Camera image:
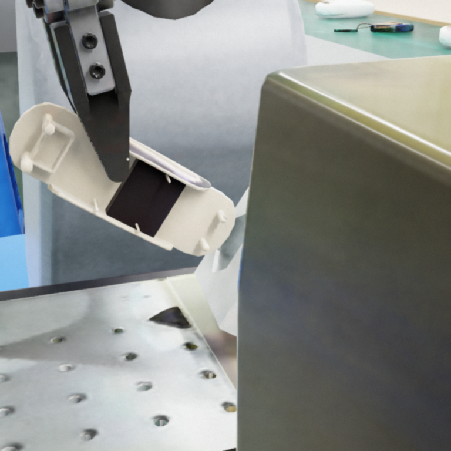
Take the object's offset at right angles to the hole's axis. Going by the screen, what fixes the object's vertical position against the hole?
Bring it lower
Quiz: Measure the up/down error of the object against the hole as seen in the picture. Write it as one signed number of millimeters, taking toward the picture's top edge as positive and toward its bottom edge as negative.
+1.9 mm
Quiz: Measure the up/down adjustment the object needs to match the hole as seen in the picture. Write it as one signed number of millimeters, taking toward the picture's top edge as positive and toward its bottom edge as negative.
-1.9 mm
